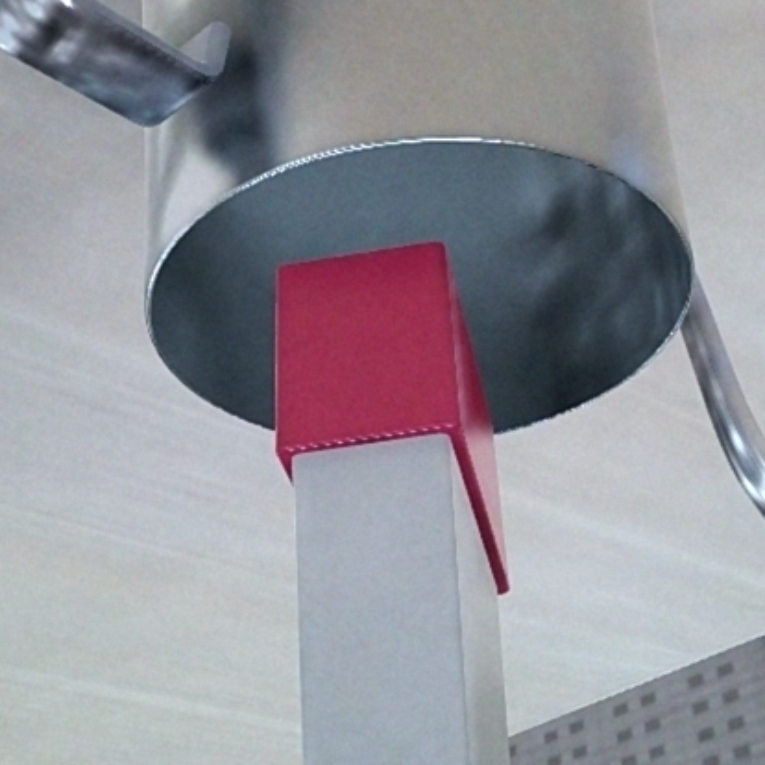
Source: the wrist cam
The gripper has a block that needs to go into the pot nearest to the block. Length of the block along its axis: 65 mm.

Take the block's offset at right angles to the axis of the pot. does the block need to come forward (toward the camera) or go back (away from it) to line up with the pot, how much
back, 1 mm
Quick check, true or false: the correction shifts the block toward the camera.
False
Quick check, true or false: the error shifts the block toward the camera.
True
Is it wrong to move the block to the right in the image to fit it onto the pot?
No
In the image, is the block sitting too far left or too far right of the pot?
Left
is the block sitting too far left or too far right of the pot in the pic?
too far left
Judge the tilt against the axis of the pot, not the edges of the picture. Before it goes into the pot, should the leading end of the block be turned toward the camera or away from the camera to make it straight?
toward
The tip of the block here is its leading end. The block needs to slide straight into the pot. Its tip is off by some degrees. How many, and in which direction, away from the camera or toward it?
2 degrees, away from the camera.
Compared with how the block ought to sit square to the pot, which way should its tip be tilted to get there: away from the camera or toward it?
Toward it
